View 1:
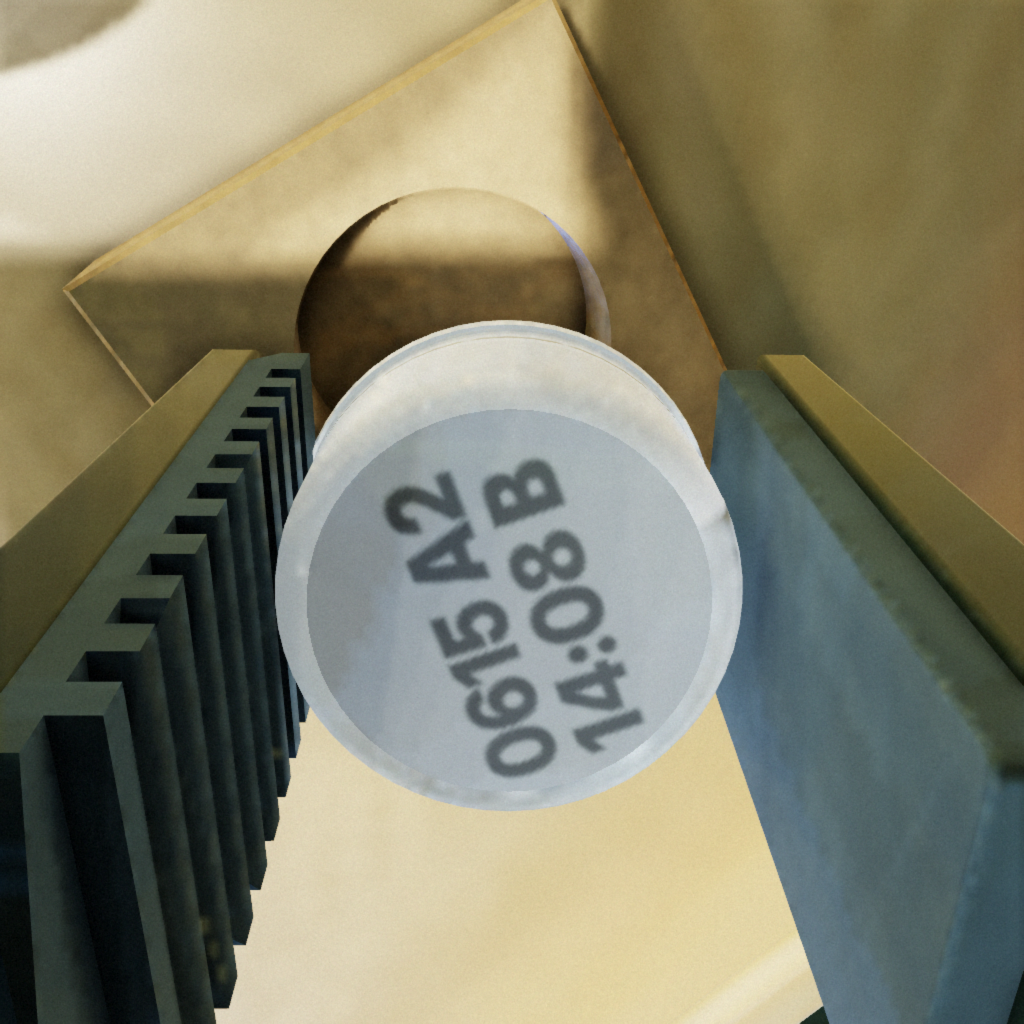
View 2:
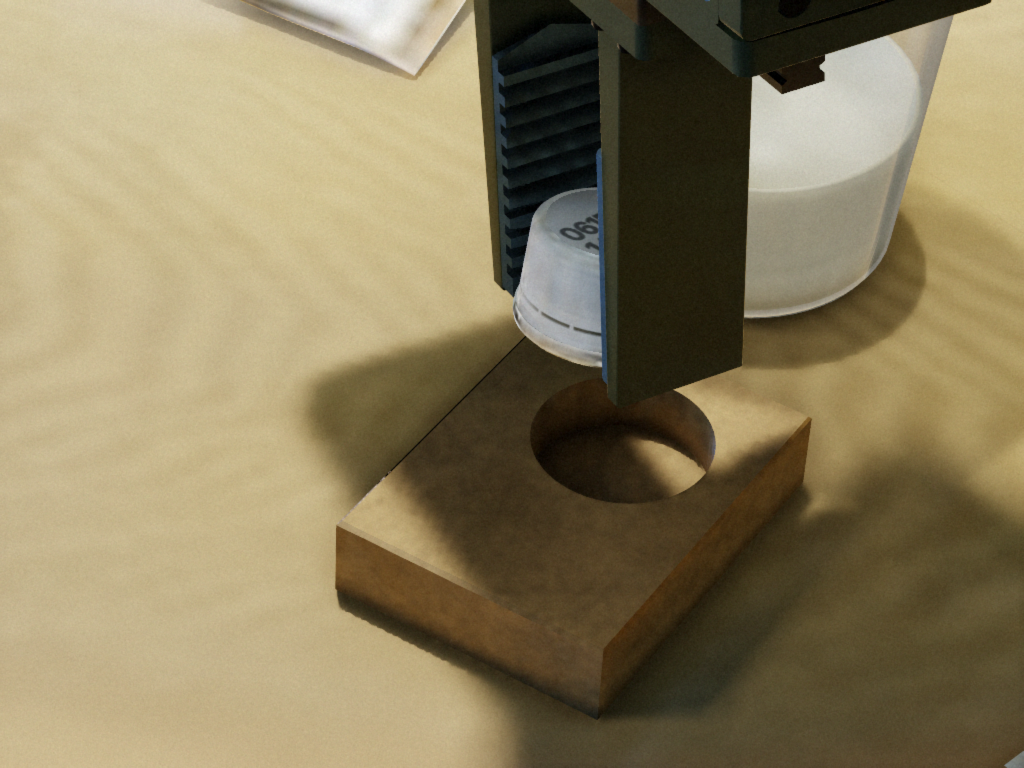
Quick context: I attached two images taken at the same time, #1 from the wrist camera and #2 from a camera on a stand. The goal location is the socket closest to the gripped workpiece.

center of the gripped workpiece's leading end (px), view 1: (506, 523)
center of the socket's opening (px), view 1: (456, 353)
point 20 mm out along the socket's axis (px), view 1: (482, 414)
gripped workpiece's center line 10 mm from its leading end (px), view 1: (507, 561)
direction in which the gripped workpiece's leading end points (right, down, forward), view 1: [-0.02, -0.26, 0.97]
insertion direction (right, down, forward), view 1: [-0.16, -0.40, 0.90]
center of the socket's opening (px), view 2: (623, 439)
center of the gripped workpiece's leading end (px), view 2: (605, 325)
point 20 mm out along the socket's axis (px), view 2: (630, 354)
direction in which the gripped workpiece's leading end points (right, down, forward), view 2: [-0.11, 0.86, 0.50]
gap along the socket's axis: 29.5 mm
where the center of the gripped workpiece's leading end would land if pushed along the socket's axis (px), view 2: (595, 451)
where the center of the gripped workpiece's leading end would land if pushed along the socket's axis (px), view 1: (463, 408)
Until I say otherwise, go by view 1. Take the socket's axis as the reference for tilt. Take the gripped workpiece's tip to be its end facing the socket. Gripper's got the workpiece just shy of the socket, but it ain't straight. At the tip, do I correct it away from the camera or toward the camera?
Toward
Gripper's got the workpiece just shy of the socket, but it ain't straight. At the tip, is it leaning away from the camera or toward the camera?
Away
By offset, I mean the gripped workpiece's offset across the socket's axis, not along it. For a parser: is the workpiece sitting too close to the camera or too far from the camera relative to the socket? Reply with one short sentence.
It is too far from the camera.
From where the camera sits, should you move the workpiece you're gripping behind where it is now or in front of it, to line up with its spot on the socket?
In front
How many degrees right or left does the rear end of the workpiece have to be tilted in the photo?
4.6° right.
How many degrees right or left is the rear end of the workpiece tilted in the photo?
4.6° left.
